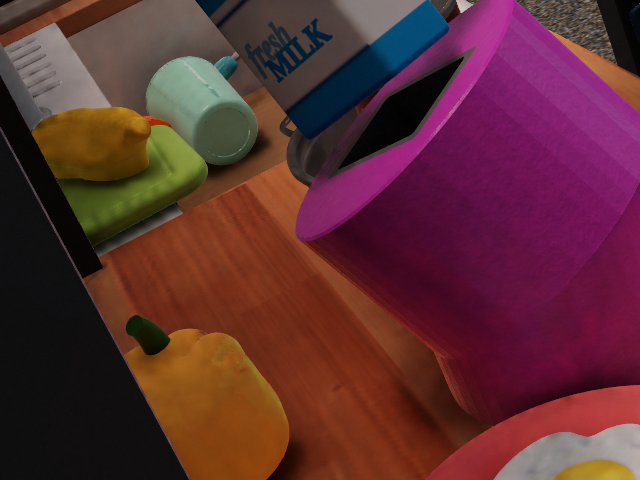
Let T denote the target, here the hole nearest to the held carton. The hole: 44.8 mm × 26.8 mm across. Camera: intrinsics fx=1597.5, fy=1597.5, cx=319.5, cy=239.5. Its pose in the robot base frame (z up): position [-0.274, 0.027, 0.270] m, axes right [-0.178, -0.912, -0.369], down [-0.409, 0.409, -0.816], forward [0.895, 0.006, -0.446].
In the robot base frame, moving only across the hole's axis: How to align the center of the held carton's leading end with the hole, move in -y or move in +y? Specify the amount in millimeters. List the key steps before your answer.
Move down in the image ≈ 2.0 mm, along [-0.11, 0.90, -0.41]
Move away from the camera ≈ -1.6 mm, along [0.98, 0.02, -0.21]
y: 2.0 × 0.9 + -1.6 × 0.02 = 1.8 mm
Final answer: 1.8 mm +y
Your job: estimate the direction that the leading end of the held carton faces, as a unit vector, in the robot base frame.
[-0.37, -0.25, -0.90]
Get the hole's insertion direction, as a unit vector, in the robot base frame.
[-0.18, -0.43, -0.89]
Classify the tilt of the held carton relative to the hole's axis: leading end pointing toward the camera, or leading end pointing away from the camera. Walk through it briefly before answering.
If it were straight, the held carton would be seen about 79° from end-on
It's seen about 89° from end-on
Its rear end leans 89 - 79 = 10° away from the camera, so its leading end points toward the camera
Final answer: Toward
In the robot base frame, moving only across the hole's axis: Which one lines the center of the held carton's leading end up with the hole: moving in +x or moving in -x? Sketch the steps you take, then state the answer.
Move down in the image ≈ 2.0 mm, along [-0.11, 0.90, -0.41]
Move away from the camera ≈ -1.6 mm, along [0.98, 0.02, -0.21]
x: 2.0 × -0.11 + -1.6 × 0.98 = -1.8 mm
Final answer: -x
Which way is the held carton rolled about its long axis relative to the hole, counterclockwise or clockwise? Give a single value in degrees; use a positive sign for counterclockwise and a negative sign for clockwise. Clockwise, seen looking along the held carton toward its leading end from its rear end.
13
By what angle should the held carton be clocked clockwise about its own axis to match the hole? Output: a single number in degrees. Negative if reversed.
13
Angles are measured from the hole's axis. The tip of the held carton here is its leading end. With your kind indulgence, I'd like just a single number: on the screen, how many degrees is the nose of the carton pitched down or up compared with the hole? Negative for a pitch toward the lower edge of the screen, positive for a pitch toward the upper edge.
-10°
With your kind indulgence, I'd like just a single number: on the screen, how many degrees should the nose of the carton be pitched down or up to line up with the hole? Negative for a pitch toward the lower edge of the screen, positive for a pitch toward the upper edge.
+10°
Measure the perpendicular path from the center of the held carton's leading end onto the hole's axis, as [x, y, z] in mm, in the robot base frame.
[-1.8, 1.7, -0.5]
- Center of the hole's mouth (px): (399, 114)
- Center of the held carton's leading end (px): (378, 87)
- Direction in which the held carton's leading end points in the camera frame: [0.62, 0.78, 0.07]
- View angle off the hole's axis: 78°
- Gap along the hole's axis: 8.5 mm
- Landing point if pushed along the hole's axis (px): (403, 108)
